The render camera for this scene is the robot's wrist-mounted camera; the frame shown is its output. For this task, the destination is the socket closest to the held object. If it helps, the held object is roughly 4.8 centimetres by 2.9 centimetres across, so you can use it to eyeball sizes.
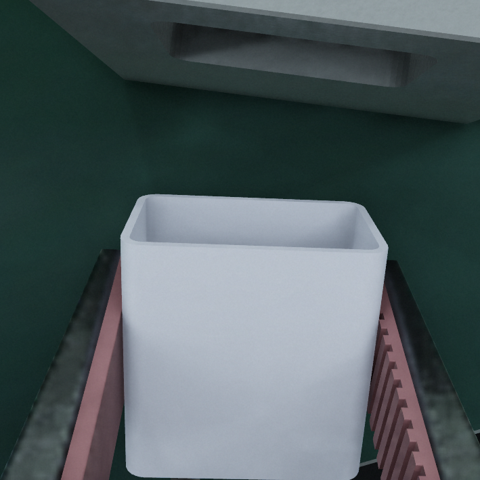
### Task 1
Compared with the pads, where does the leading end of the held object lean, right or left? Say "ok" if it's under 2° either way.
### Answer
ok
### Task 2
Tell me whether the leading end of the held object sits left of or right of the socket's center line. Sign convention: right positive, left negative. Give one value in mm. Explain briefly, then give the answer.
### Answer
Leading end at (253, 220), socket at (290, 58)
Gap along the axis ≈ 32.1 mm
Pushed straight in, it lands at (275, 55)
Its miss has a component of 15.4 px left
Scale that way ≈ 5.18 px/mm
Offset = 15.4 / 5.18 = 3.0 mm
Answer: -3.0
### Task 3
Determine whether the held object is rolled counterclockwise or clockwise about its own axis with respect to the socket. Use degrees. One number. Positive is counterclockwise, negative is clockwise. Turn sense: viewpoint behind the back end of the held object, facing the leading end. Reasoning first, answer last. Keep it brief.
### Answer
Across its leading end, its midline runs from (129, 216) to (375, 225)
Matched to the socket, that would run from (131, 213) to (377, 228)
So it's rolled about 4° clockwise
Answer: -4
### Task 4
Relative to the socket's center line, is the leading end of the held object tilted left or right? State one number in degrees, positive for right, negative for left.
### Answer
-4
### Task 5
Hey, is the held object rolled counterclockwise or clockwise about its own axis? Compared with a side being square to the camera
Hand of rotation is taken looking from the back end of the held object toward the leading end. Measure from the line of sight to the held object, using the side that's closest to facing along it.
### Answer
clockwise
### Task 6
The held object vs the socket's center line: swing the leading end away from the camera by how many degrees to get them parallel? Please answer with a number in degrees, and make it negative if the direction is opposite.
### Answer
17
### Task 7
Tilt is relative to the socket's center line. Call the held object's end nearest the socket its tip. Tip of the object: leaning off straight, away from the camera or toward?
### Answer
Toward
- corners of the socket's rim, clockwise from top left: (145, 18), (444, 57), (402, 88), (172, 59)
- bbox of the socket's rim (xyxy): [145, 18, 444, 88]
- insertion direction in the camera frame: [0.13, -0.99, -0.04]
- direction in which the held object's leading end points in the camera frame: [0.05, -0.94, -0.34]
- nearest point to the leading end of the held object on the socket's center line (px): (268, 222)
